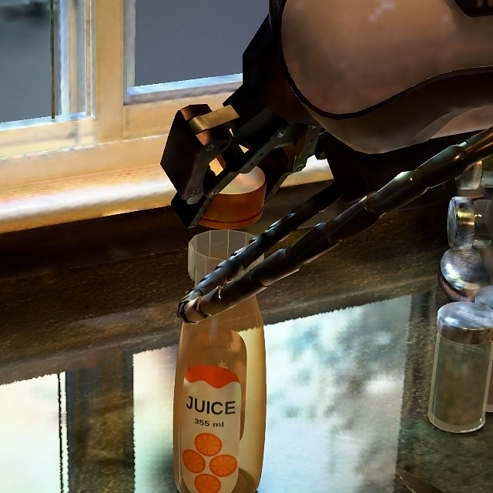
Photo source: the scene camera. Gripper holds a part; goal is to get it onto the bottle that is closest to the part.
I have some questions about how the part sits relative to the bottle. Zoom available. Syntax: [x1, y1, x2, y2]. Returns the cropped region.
[130, 160, 300, 330]
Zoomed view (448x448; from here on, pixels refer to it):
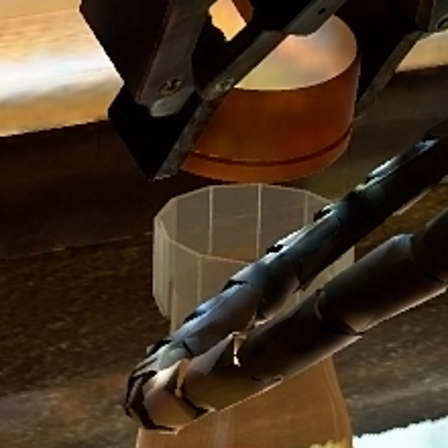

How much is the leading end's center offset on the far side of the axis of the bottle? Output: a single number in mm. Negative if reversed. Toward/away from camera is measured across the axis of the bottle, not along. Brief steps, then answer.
Leading end at (237, 126), bottle at (254, 222)
Gap along the axis ≈ 27.9 mm
Pushed straight on, it lands at (234, 234)
Its miss has a component of 12.0 px to the near side
Scale that way ≈ 1.72 px/mm
Offset = 12.0 / 1.72 = 7.0 mm
Answer: -7.0

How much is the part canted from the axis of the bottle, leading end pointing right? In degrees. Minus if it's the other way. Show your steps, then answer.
Leading end at (237, 126)
10 mm back along its center line: (243, 89)
If it were straight, that would be at (239, 86)
The difference has a component of 4.4 px right
At about 4.28 px/mm, that's 4.4 / 4.28 = 1.0 mm
Its back end leans asin(1.0 / 10) = 6° that way, so its leading end points left
Answer: -6

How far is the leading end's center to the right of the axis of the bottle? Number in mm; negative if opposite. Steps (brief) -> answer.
Leading end at (237, 126), bottle at (254, 222)
Gap along the axis ≈ 27.9 mm
Pushed straight on, it lands at (234, 234)
Its miss has a component of 19.7 px left
Scale that way ≈ 4.19 px/mm
Offset = 19.7 / 4.19 = 4.7 mm
Answer: -4.7

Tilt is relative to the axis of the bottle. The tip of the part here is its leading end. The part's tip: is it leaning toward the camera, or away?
away

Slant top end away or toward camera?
away

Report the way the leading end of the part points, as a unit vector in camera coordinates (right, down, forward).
[-0.14, 0.85, 0.51]

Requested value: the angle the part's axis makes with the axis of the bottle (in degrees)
9
